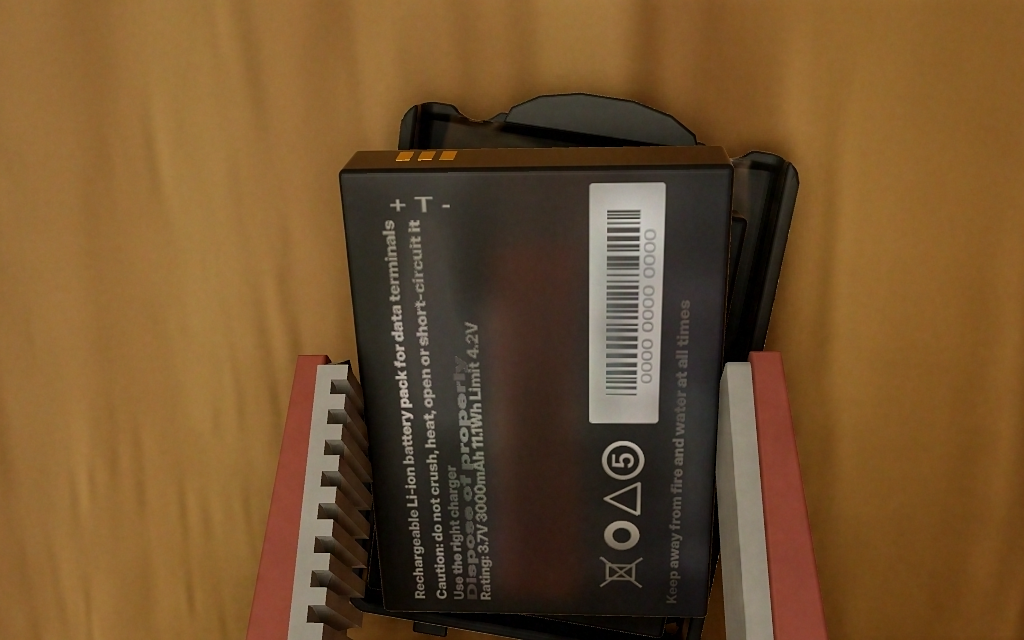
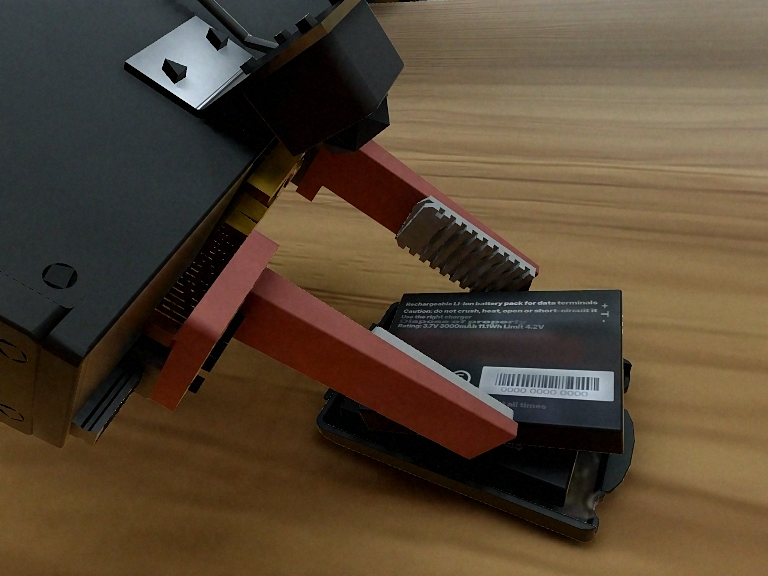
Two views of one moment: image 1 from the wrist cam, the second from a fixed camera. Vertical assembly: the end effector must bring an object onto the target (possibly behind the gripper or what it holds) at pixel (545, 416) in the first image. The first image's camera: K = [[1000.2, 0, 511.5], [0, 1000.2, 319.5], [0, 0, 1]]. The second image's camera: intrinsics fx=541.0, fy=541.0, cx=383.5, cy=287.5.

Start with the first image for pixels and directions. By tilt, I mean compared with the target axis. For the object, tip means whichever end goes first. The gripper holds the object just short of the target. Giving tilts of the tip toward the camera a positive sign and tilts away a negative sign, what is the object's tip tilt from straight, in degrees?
+10°
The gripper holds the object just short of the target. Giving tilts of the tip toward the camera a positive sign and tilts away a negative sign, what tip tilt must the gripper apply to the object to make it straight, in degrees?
-10°
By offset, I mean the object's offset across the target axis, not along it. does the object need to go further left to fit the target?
no
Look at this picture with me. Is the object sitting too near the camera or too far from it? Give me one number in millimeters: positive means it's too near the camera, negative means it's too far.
+8 mm
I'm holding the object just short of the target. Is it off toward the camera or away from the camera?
It's off toward the camera.
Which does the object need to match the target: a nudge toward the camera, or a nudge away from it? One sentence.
It needs a nudge away from the camera.
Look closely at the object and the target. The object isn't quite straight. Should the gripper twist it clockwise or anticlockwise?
clockwise
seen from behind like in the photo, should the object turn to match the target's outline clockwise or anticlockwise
clockwise
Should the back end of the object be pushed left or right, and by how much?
Left, 2°
